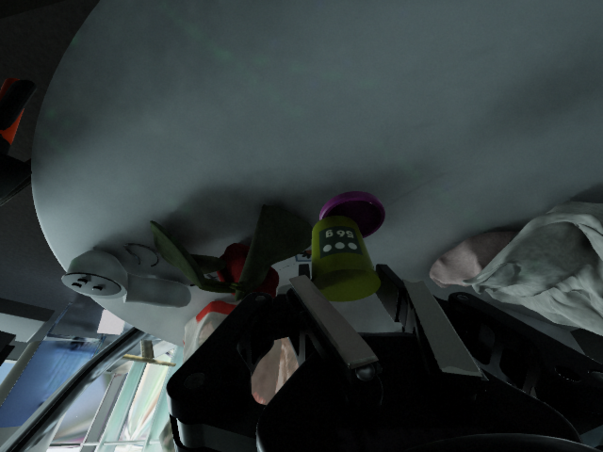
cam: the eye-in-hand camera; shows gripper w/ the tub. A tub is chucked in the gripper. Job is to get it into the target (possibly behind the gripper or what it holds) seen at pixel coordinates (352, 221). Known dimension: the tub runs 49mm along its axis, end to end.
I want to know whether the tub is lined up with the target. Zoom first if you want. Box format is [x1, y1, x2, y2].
[240, 140, 410, 310]
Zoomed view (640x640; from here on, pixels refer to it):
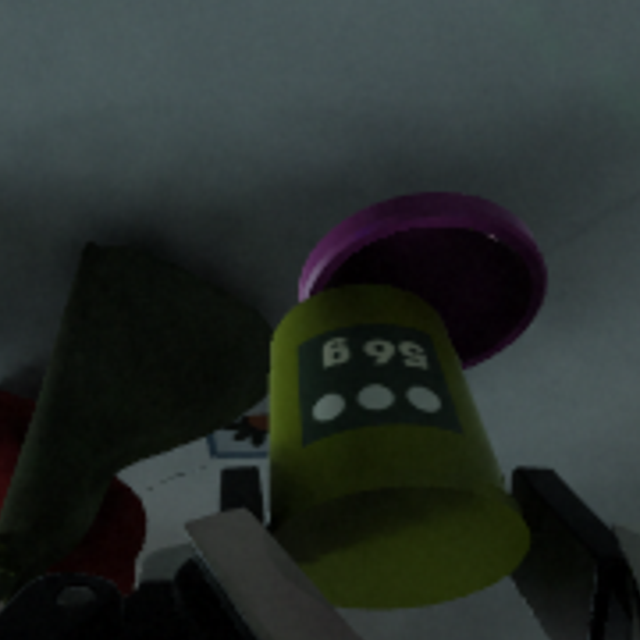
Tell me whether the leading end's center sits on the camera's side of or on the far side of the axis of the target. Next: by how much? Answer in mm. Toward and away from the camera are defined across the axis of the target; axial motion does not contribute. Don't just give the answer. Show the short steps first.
Leading end at (357, 341), target at (423, 305)
Gap along the axis ≈ 0.6 mm
Pushed straight in, it lands at (356, 339)
Its miss has a component of 22.1 px away from the camera
Scale that way ≈ 3.16 px/mm
Offset = 22.1 / 3.16 = 7.0 mm
Final answer: Far side, 7.0 mm
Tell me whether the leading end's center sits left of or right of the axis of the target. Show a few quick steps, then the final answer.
Leading end at (357, 341), target at (423, 305)
Gap along the axis ≈ 0.6 mm
Pushed straight in, it lands at (356, 339)
Its miss has a component of 71.4 px left
Scale that way ≈ 4.84 px/mm
Offset = 71.4 / 4.84 = 14.8 mm
Final answer: Left
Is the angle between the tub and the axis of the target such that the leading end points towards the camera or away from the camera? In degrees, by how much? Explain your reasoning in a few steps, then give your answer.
If it were straight, the tub would be seen about 49° from end-on
It's seen about 50° from end-on
Its back end leans 50 - 49 = 1° away from the camera, so its leading end points towards the camera
Final answer: Towards, 1 degree
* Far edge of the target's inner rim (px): (431, 369)
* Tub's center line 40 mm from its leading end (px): (378, 508)
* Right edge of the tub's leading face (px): (445, 327)
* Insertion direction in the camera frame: [-0.01, -0.74, 0.67]
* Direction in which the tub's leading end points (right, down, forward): [0.00, -0.75, 0.66]
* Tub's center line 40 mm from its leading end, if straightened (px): (380, 506)
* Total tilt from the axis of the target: 1 degree
